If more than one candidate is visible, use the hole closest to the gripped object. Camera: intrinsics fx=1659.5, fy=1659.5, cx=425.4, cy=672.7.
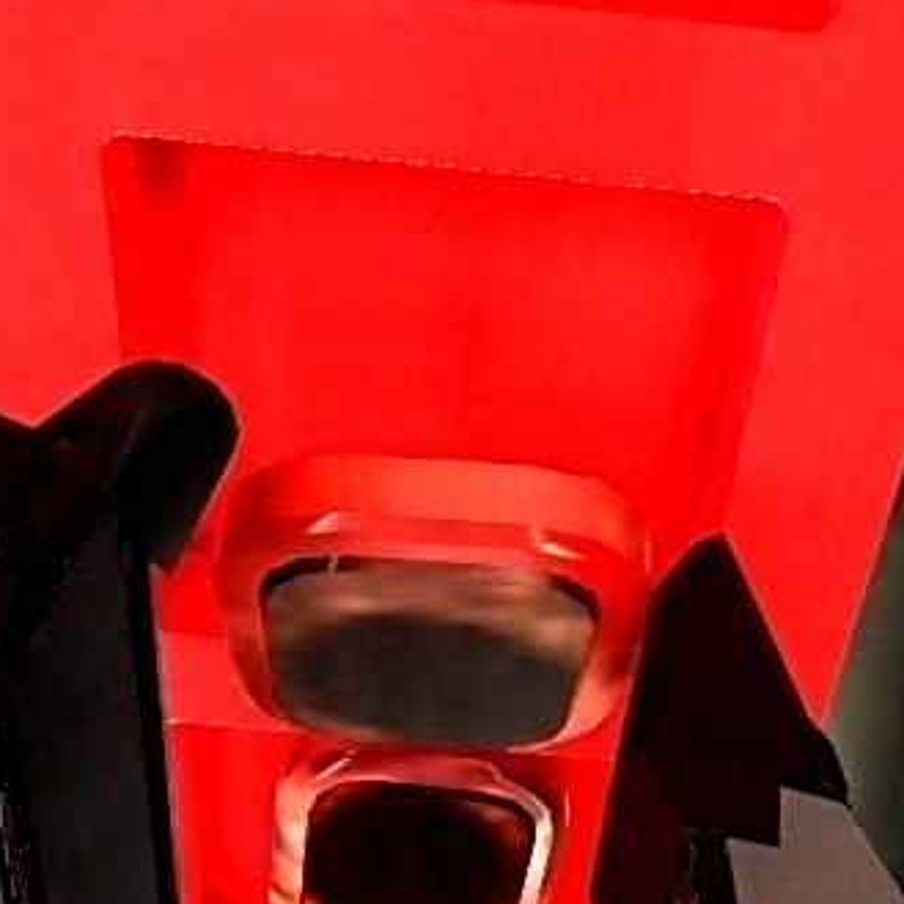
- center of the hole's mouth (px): (432, 445)
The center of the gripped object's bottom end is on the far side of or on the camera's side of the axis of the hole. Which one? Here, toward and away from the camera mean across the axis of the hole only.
far side
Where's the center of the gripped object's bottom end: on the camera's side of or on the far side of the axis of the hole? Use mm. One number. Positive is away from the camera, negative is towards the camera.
3.1
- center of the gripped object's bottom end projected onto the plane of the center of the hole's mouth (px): (438, 474)
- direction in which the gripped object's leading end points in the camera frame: [0.06, -0.91, 0.41]
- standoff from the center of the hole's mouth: 11.5 mm
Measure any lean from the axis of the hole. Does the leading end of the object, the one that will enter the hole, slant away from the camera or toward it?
toward
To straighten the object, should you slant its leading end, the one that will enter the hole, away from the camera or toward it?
away
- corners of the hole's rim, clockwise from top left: (99, 133), (814, 199), (684, 682), (136, 634)
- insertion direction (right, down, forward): [0.05, -0.72, 0.69]
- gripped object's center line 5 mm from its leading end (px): (429, 619)
